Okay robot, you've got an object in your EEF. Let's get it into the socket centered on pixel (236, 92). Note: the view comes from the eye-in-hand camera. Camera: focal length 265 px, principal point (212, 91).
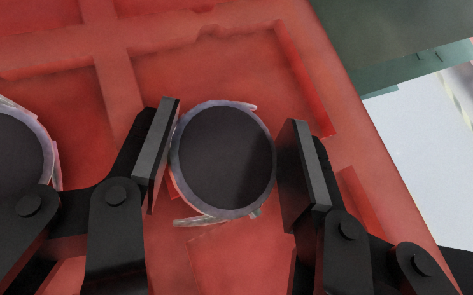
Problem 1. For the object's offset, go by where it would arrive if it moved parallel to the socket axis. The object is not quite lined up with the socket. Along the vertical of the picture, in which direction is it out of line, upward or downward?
Downward
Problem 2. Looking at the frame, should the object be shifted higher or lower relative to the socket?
Higher
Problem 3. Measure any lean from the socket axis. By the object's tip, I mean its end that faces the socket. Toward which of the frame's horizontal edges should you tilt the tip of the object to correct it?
Toward the top edge
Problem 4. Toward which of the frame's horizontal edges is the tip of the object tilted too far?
Toward the bottom edge
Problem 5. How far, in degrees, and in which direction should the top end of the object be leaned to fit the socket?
7° to the left
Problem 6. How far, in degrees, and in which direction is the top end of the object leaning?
7° to the right
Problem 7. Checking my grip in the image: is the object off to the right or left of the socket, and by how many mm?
Left, 11.7 mm
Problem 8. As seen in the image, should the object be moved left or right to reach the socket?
Right
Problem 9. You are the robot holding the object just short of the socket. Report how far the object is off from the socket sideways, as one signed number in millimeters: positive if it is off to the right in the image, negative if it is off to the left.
-11.7 mm
